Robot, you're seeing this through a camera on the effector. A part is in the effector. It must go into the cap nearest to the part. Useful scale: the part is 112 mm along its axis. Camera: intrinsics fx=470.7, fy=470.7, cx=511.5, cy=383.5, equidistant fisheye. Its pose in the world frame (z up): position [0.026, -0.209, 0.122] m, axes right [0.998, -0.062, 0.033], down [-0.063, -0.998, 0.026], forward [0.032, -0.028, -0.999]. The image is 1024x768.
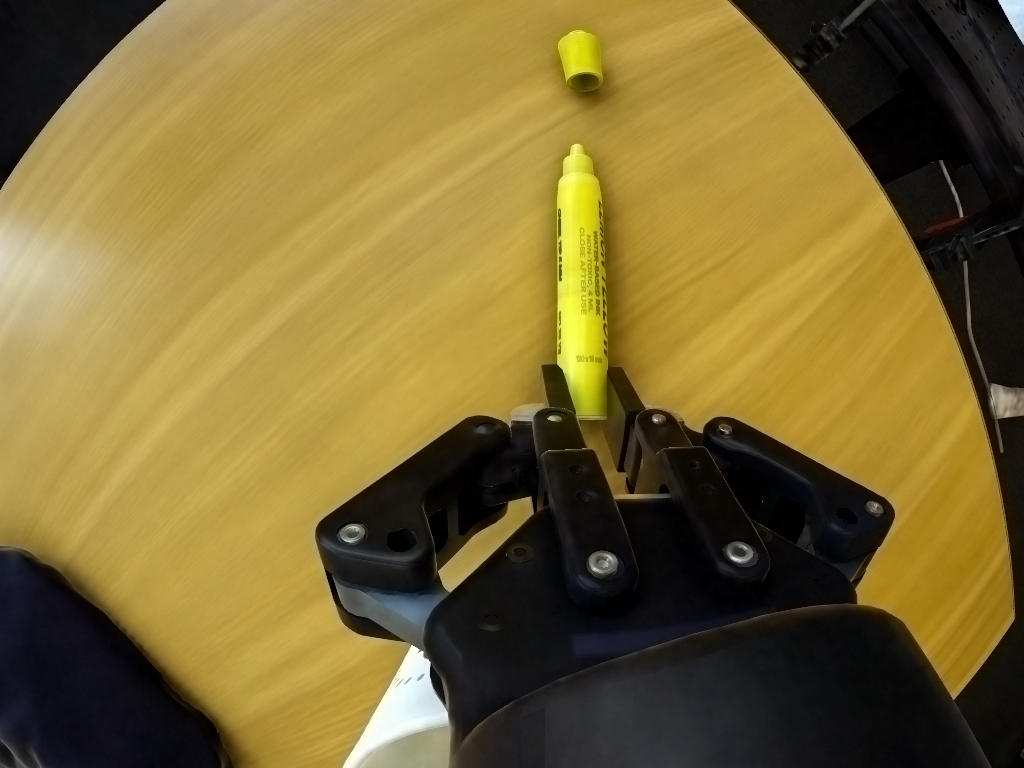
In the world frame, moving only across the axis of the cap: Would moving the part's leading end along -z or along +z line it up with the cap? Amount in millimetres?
+z, 5.1 mm

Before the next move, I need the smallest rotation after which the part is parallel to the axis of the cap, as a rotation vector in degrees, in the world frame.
[7, 0, 5]

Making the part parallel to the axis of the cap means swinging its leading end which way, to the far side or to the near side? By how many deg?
near side, 8.0°

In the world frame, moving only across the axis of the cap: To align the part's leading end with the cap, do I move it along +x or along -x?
+x

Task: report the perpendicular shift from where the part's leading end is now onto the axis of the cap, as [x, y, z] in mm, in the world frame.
[5.7, 0.0, 5.1]

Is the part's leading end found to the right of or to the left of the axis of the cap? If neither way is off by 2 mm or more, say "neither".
left

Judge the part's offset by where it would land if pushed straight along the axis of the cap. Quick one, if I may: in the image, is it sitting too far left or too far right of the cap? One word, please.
left

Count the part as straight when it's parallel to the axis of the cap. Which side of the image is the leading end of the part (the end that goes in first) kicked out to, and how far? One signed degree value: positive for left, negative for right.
-2.9°

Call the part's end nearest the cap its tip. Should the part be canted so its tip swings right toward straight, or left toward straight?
Left

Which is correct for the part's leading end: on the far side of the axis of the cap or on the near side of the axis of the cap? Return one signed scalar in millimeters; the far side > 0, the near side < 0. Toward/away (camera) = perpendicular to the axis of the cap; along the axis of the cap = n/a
3.7
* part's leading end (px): x=576, y=143
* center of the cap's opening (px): x=584, y=82
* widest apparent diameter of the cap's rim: 30 px
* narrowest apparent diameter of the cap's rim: 16 px
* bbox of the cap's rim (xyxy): [569, 74, 599, 90]
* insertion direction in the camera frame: [-0.06, -1.00, -0.03]
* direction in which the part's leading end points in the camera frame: [0.02, -1.00, 0.10]

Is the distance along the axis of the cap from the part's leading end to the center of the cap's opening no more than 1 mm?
no
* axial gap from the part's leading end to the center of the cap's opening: 28.7 mm
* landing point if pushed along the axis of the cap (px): x=569, y=88
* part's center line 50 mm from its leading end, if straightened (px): x=588, y=258
